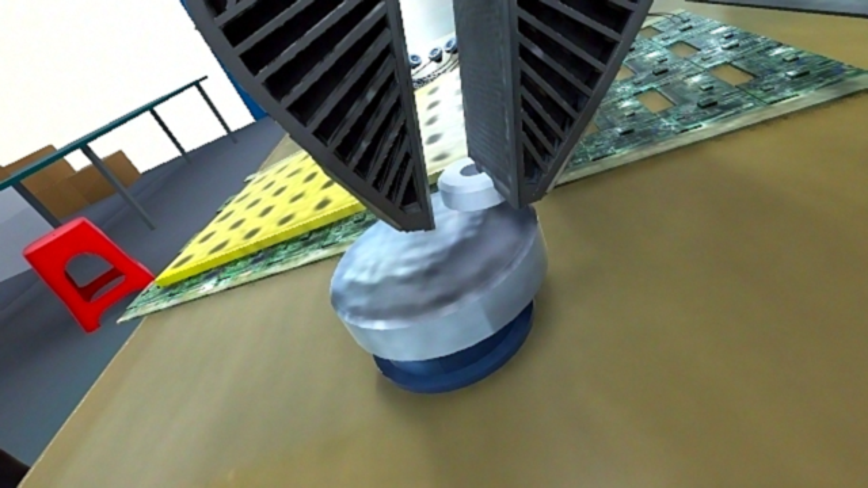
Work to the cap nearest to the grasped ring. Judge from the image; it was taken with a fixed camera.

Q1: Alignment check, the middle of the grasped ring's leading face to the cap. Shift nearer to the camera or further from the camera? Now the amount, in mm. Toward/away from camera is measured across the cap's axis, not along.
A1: 2.0 mm nearer
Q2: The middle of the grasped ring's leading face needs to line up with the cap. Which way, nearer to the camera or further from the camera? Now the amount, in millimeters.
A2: 2.0 mm nearer
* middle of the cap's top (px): (426, 242)
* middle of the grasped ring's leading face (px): (479, 190)
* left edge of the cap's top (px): (327, 286)
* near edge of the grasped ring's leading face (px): (489, 207)
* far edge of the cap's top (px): (414, 198)
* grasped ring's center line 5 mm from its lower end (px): (474, 169)
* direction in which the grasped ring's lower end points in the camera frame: [0.27, 0.81, 0.52]
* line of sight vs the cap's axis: 60.3 degrees
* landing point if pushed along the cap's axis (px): (487, 211)
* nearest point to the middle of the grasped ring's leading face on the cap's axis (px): (417, 223)
